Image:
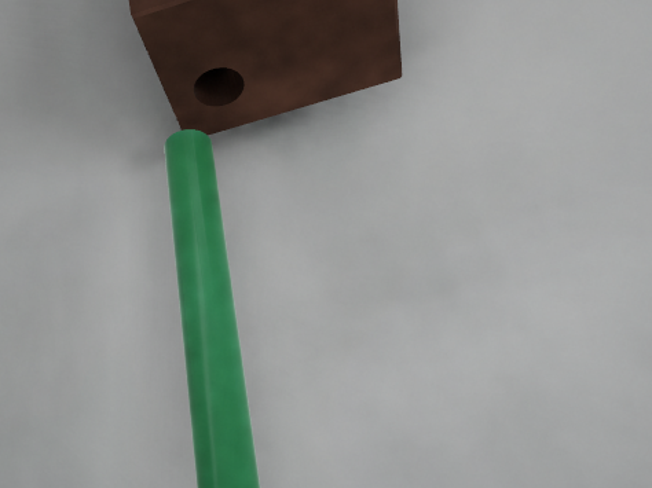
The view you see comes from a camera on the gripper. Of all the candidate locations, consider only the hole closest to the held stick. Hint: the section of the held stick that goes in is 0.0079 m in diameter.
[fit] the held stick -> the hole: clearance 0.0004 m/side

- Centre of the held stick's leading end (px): (188, 146)
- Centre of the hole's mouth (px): (219, 87)
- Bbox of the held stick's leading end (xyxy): [164, 129, 212, 163]
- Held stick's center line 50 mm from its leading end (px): (223, 432)
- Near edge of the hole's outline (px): (215, 67)
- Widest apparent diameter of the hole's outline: 51 px
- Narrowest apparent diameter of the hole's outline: 38 px
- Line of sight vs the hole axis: 44°
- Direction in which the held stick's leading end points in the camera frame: [-0.13, -0.85, 0.51]
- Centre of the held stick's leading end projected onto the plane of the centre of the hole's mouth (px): (178, 93)
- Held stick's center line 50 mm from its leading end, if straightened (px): (241, 431)
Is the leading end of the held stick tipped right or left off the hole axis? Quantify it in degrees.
Right, 3°
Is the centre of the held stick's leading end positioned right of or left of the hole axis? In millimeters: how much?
Left, 7.0 mm
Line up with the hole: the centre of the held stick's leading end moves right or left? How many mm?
Right, 7.0 mm
